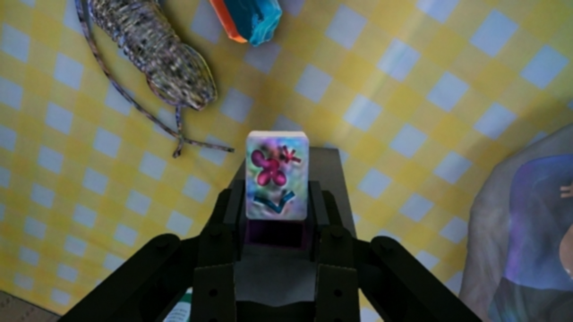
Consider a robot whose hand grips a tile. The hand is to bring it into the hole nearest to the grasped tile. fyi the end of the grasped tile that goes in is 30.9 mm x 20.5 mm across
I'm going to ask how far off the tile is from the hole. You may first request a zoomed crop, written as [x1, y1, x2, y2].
[180, 140, 360, 320]
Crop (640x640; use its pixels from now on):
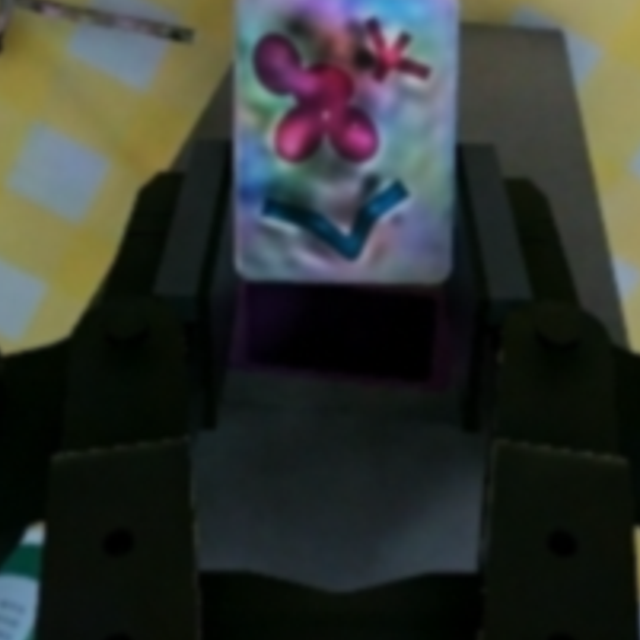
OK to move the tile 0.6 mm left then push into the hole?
No. Swing the tile's back end 10 degrees towards the camera, pivoting on its leading end. Twist it 7 degrees clockwise, as seen from its back end. Then make that move, and slide it straight in.
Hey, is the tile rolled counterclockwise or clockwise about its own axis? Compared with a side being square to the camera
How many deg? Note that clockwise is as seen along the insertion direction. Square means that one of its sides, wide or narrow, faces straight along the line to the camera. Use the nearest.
1 degree counterclockwise
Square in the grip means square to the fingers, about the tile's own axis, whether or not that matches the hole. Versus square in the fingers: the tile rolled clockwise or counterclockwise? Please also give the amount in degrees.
0 degrees
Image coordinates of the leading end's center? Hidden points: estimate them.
(342, 257)
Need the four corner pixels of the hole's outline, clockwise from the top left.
(249, 277), (439, 297), (433, 383), (218, 360)
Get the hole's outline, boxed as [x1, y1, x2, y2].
[218, 277, 439, 383]
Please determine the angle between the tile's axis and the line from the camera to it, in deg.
66
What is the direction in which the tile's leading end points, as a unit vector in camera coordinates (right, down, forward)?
[-0.04, 0.97, 0.24]
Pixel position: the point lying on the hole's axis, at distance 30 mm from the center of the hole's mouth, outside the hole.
(344, 156)
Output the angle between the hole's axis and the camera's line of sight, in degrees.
53
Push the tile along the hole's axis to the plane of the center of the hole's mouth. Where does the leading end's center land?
(338, 328)
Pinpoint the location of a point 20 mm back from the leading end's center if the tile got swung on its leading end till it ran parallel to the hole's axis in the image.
(349, 138)
